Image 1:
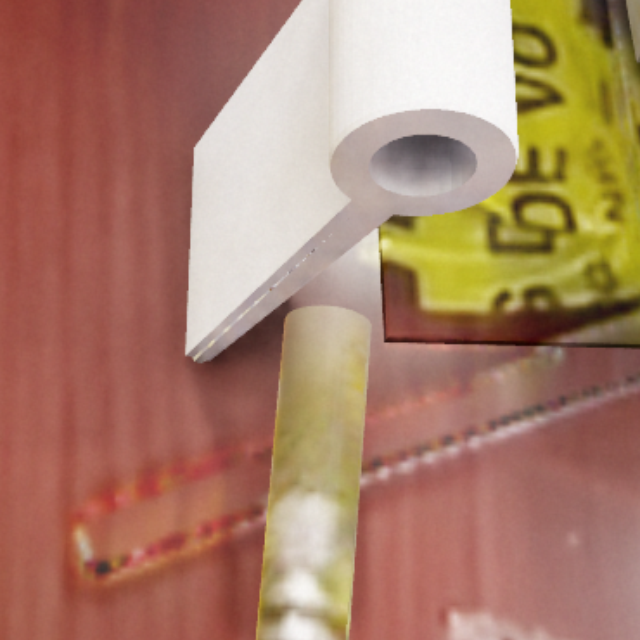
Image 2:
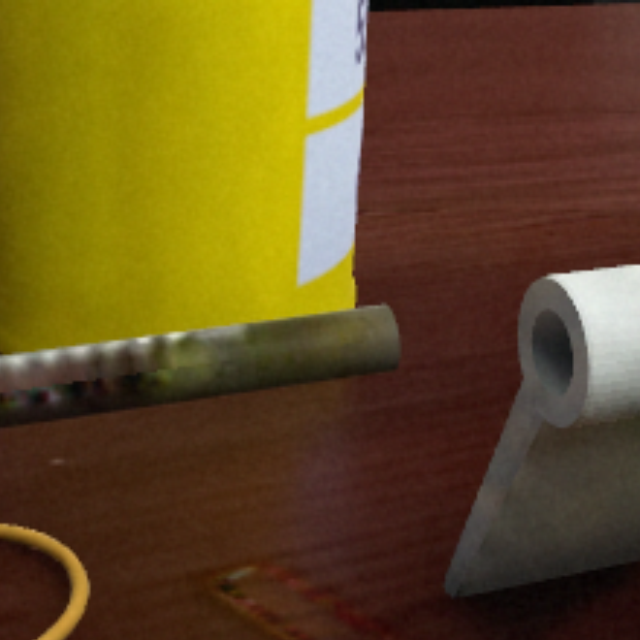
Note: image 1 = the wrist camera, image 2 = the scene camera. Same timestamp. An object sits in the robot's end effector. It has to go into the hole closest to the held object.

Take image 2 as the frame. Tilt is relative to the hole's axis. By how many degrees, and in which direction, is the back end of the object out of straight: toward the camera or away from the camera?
5°, away from the camera
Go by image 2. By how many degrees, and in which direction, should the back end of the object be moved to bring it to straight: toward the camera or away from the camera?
5°, toward the camera
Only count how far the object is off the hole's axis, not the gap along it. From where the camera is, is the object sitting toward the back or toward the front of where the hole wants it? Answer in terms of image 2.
back
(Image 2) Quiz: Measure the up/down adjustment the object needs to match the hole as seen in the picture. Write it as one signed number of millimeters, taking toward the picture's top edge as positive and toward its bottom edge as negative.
-4.1 mm
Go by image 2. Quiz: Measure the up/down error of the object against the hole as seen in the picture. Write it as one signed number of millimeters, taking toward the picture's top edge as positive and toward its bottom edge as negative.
+4.1 mm
